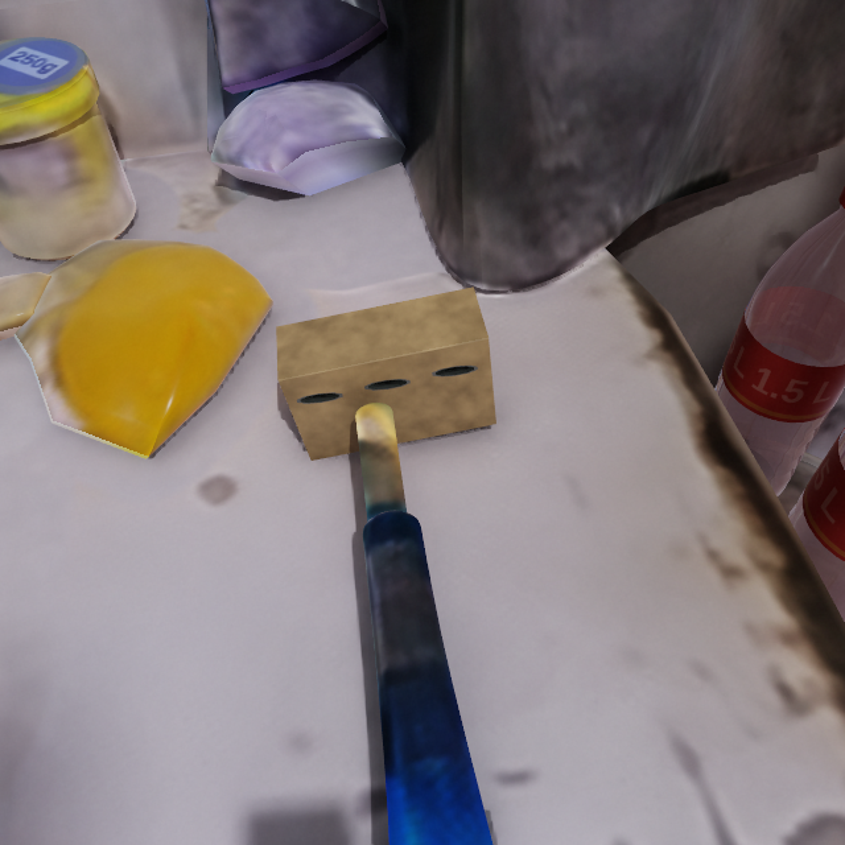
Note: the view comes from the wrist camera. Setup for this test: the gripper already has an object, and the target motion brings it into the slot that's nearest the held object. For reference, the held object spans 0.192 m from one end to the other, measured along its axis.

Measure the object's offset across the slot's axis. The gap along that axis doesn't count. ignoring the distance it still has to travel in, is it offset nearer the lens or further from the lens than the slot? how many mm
further from the lens, 2.0 mm
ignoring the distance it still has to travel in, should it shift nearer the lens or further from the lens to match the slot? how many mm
nearer the lens, 2.0 mm
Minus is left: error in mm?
-6.1 mm
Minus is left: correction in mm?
6.1 mm
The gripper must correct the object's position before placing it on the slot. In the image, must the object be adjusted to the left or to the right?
To the right
